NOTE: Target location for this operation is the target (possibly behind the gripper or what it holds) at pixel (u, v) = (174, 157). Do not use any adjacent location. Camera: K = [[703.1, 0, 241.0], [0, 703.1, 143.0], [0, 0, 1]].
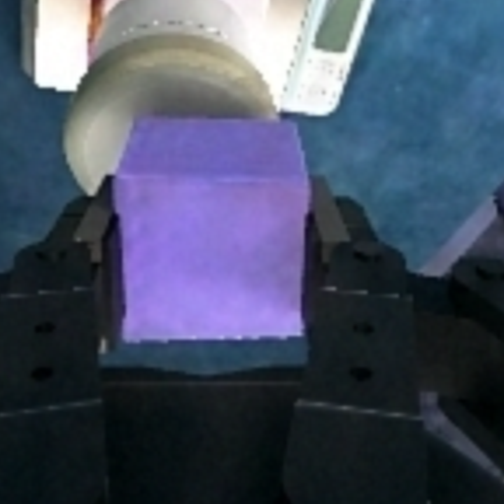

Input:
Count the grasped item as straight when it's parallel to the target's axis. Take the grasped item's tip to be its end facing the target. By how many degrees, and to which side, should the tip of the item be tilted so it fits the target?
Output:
3° to the left
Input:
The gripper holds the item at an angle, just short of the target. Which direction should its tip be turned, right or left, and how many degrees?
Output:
Left, 3 degrees
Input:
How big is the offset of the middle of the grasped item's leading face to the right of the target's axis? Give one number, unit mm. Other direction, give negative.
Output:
+10.0
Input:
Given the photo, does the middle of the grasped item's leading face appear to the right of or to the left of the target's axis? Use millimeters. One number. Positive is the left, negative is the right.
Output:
-10.0
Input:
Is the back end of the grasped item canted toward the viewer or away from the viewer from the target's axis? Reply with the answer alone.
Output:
toward
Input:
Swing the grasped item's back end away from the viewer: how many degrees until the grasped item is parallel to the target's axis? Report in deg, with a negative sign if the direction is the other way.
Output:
+15
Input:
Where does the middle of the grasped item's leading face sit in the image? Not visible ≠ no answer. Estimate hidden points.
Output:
(215, 185)
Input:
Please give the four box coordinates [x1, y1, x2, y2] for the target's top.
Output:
[73, 74, 271, 228]
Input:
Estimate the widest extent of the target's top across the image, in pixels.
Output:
198 px
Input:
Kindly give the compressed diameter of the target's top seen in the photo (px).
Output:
154 px
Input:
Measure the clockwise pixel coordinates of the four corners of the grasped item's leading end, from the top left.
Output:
(132, 116), (297, 114), (293, 249), (141, 251)
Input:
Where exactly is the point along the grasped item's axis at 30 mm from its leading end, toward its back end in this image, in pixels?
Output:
(213, 251)
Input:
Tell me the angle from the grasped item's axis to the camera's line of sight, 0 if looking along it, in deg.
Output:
26°
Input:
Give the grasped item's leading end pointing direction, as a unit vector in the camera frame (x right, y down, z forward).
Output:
[-0.02, -0.38, 0.92]
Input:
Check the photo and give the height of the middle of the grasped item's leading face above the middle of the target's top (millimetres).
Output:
10.5 mm
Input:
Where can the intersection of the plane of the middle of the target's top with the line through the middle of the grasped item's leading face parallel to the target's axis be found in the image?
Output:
(213, 158)
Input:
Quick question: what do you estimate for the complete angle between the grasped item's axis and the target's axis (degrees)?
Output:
15°
